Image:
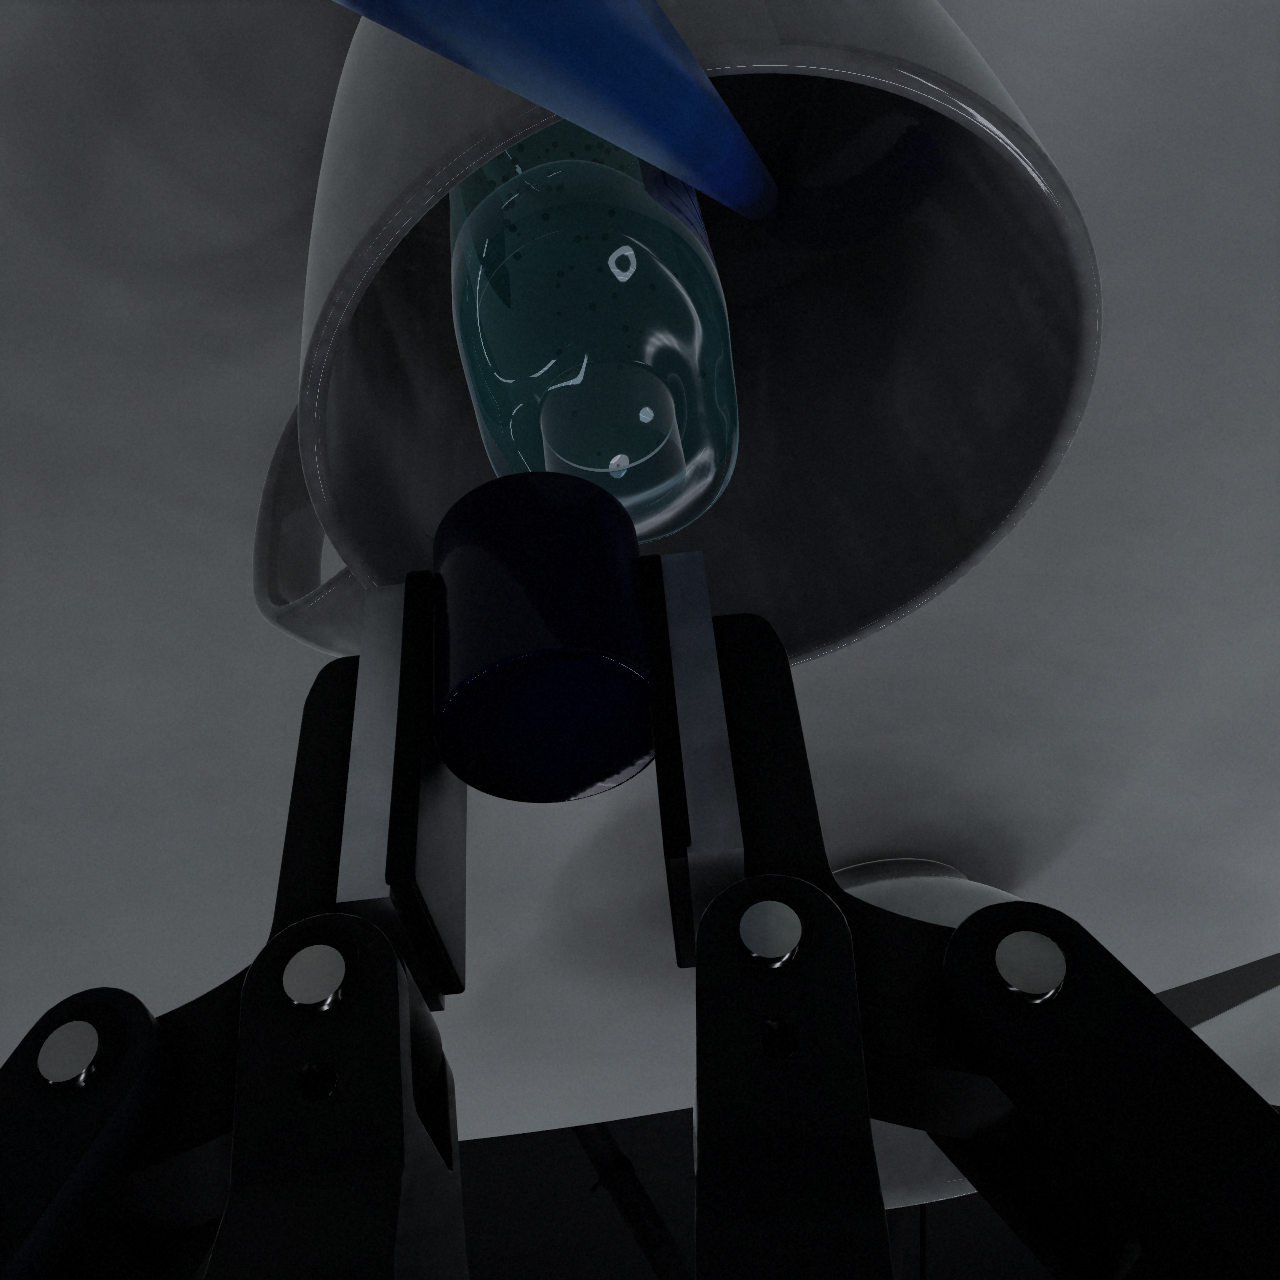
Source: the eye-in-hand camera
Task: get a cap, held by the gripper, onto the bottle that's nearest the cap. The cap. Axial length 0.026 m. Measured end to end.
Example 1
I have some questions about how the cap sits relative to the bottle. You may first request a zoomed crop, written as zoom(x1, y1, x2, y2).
zoom(190, 260, 780, 850)
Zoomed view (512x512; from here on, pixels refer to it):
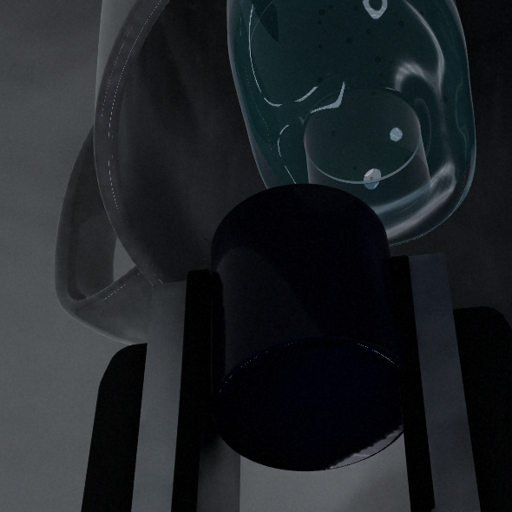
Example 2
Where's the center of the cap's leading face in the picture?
(300, 251)
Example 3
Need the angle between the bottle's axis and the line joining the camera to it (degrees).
39.8
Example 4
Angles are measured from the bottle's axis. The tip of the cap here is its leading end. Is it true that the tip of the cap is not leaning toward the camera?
Yes
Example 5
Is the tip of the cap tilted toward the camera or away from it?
away
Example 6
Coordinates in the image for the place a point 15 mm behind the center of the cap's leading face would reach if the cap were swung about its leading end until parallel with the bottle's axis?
(308, 341)
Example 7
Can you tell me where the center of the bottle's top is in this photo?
(361, 136)
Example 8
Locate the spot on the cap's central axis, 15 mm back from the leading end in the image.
(309, 337)
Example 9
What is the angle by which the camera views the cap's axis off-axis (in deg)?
42.3
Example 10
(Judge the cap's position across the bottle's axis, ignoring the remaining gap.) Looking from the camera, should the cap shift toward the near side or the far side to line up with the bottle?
Near side
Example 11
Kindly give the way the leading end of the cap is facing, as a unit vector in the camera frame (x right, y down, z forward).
[-0.13, -0.72, 0.68]
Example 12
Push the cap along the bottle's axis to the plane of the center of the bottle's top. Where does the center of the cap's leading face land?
(293, 185)
